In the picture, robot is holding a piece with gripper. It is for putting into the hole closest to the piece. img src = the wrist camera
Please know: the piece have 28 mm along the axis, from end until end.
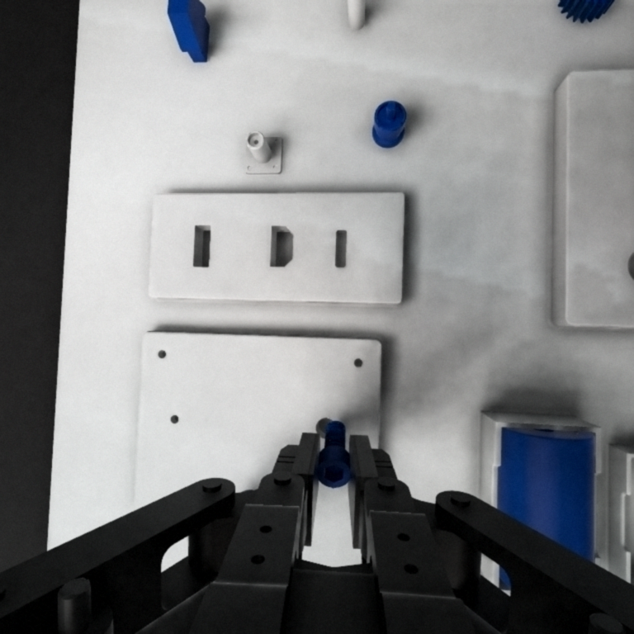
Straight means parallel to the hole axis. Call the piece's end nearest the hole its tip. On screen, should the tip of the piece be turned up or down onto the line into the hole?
down
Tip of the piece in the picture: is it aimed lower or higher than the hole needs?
higher
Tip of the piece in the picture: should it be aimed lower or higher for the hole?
lower
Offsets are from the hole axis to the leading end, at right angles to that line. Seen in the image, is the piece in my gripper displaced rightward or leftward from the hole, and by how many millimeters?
Rightward, 4.5 mm
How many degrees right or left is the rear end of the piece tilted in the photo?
2° right.
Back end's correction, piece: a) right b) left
b
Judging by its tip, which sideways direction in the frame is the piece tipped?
Left
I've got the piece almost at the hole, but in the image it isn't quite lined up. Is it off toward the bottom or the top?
top
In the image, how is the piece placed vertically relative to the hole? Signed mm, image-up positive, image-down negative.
+1.4 mm
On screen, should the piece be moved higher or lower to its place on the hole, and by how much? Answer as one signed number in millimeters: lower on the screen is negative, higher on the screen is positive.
-1.4 mm
